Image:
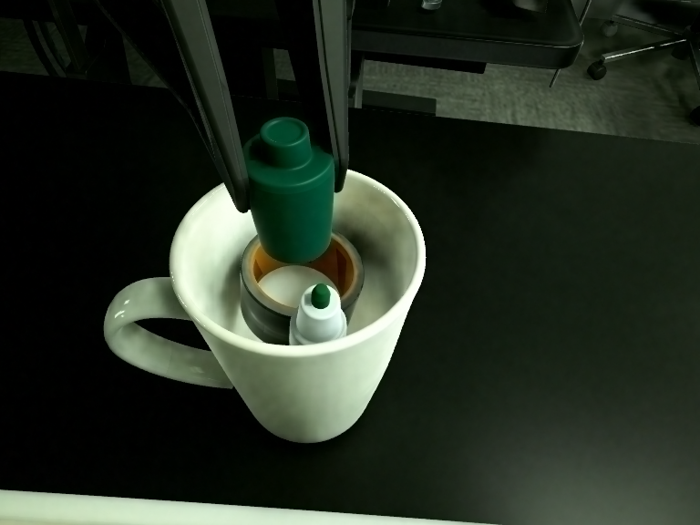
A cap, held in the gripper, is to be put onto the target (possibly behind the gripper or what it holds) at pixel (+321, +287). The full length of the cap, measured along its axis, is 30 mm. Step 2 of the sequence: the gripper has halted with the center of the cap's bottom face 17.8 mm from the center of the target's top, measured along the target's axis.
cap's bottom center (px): (295, 237)
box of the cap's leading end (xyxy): [259, 212, 331, 265]
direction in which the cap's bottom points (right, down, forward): [-0.03, 0.64, 0.77]
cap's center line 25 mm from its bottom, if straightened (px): (290, 153)
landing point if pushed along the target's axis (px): (298, 281)
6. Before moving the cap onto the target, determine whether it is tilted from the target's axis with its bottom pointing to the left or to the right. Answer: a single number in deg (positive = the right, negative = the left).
1
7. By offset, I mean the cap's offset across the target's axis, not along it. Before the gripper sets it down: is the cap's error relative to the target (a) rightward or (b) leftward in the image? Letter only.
b
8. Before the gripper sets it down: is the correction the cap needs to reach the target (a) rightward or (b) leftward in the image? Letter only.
a
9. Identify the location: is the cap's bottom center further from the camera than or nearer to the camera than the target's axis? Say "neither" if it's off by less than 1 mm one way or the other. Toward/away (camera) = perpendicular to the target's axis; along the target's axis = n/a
further
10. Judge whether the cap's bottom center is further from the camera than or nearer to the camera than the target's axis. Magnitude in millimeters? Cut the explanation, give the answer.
further, 2.2 mm
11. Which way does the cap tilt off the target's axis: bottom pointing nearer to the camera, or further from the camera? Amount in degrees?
nearer, 1°
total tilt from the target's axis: 1°
